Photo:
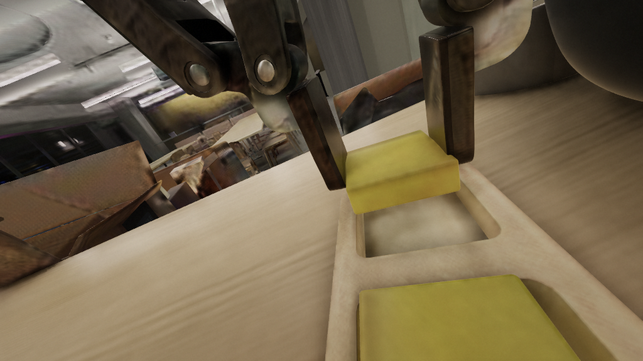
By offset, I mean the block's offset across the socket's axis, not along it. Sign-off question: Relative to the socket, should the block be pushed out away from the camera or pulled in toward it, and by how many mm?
In toward the camera, 8 mm
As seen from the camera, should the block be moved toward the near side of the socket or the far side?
near
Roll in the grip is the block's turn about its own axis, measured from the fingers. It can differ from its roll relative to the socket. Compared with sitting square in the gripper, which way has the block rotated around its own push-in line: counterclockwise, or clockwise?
It has rotated counterclockwise, by 6 degrees.
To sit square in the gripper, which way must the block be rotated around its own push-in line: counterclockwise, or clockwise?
It must be rotated clockwise, by 6 degrees.
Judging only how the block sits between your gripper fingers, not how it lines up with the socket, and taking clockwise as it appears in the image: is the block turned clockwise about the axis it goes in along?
No
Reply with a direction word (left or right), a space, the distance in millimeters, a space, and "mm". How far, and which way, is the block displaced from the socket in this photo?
left 3 mm
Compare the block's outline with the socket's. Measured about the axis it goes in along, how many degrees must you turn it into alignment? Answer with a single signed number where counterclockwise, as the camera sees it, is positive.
-3 degrees
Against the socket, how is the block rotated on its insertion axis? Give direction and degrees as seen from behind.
Anticlockwise 3°
